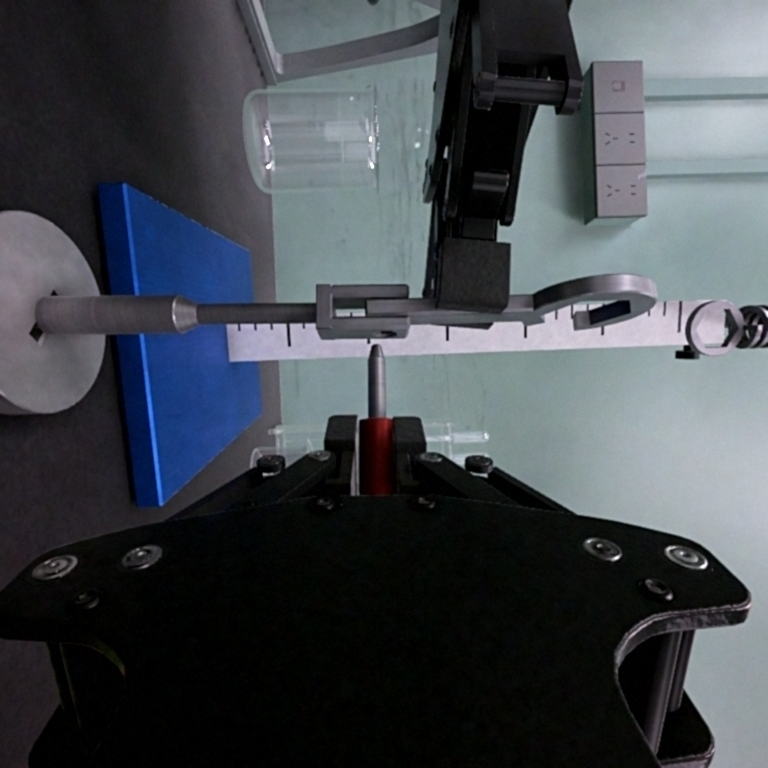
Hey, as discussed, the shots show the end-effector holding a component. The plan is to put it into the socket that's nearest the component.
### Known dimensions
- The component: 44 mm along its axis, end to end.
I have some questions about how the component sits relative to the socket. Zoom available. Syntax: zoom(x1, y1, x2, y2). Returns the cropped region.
zoom(290, 320, 440, 470)
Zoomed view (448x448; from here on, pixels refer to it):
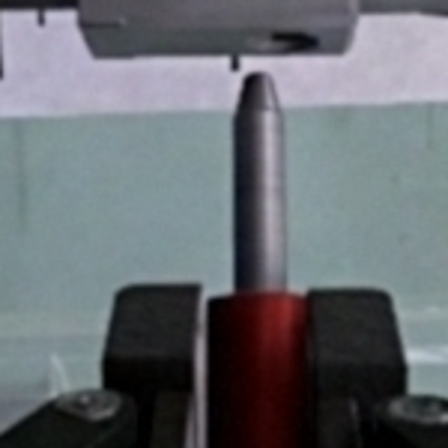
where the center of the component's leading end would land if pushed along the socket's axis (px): x=257, y=41

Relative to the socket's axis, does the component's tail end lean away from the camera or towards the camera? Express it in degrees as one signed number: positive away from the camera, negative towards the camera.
-4
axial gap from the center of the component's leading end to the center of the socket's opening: 3.3 mm
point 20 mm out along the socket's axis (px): x=286, y=248

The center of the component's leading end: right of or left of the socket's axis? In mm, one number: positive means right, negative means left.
-2.5

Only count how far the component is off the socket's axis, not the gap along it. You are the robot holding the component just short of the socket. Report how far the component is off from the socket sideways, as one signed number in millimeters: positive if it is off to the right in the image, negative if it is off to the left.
-2.5 mm
